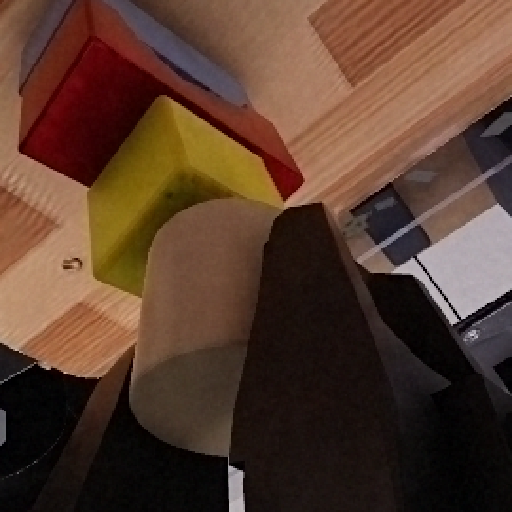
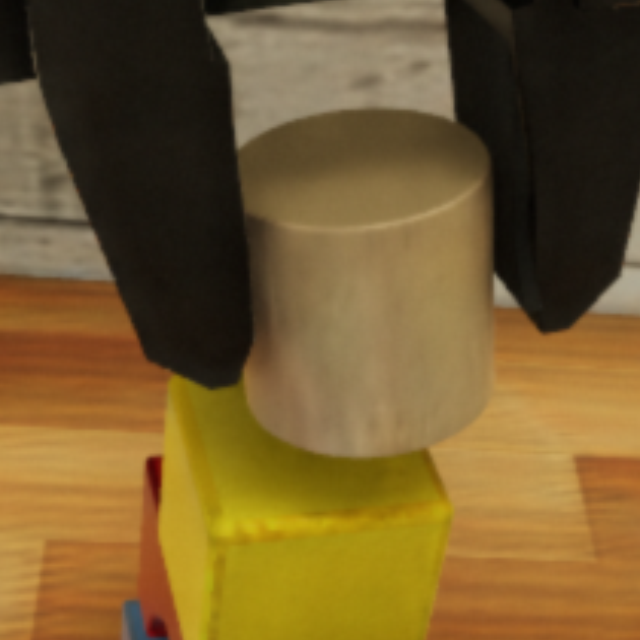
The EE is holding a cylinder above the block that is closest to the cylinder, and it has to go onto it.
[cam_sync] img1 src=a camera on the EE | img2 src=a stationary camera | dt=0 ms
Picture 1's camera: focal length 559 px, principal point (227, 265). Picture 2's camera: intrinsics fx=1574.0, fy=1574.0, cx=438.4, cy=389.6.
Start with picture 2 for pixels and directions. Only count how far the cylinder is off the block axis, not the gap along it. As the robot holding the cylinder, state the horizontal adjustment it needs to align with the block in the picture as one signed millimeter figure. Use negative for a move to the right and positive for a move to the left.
+6.6 mm
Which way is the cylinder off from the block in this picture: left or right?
right
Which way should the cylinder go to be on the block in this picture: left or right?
left
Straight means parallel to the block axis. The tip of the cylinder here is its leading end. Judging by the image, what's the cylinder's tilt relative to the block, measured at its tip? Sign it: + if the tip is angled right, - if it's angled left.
11°
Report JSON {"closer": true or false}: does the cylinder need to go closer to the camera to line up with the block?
{"closer": true}
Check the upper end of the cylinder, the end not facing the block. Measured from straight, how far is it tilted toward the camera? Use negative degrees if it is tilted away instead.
-6°
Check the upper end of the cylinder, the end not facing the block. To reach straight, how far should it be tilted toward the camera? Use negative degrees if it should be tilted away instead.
6°
